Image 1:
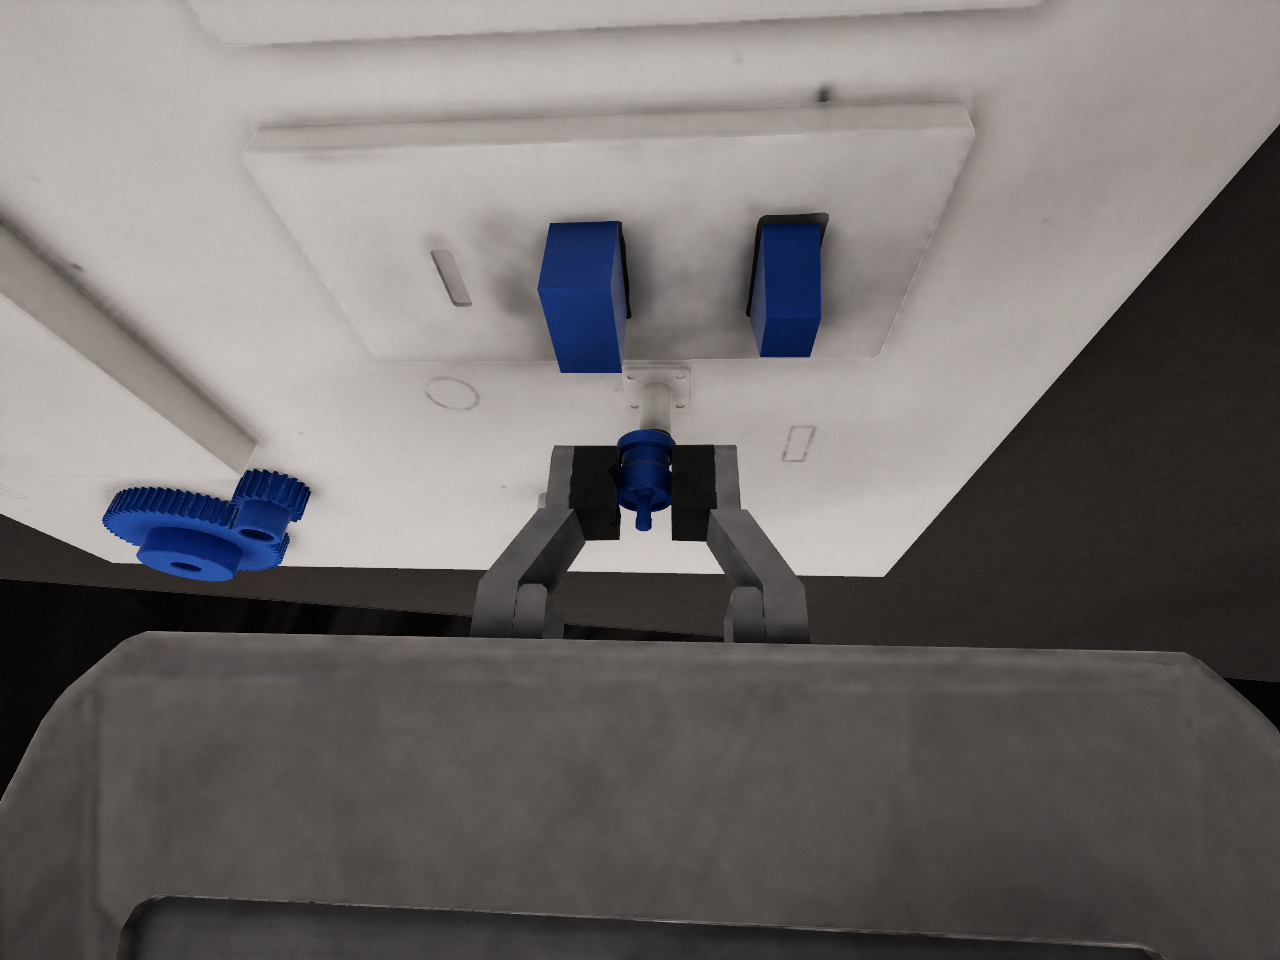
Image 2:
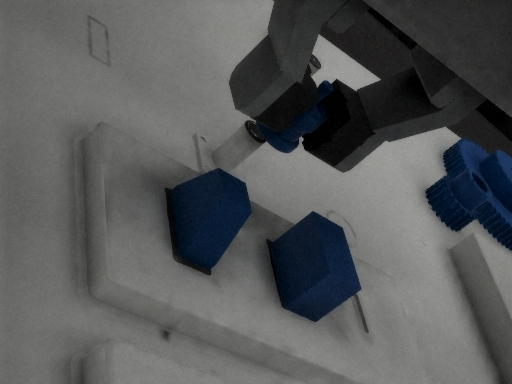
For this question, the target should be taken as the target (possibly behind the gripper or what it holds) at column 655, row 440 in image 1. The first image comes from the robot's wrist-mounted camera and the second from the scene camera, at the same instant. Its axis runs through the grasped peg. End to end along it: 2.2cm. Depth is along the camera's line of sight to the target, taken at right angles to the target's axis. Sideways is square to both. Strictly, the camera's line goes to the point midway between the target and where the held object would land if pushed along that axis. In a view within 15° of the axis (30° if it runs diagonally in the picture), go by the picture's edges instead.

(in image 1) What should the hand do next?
Move the grasped peg 2.1 mm right and 3.9 mm away from the camera. Then slide it straight on.
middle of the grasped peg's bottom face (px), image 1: [646, 445]
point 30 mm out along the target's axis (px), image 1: [651, 550]
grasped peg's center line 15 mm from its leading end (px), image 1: [644, 499]
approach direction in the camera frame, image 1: [0.04, -0.87, 0.49]
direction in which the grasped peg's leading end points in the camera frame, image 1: [0.03, -0.87, 0.50]
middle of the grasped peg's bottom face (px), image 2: [273, 134]
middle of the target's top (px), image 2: [256, 130]
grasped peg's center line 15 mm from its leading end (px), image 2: [310, 101]
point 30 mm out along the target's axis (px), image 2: [330, 64]
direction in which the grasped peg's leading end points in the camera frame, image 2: [-0.68, 0.58, 0.46]
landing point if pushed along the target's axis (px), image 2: [263, 142]
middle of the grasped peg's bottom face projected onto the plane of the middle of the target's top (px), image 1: [647, 431]
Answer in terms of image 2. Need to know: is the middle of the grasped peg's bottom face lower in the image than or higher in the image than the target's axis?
lower
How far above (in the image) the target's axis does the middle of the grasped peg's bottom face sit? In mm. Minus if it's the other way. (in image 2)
-3.9
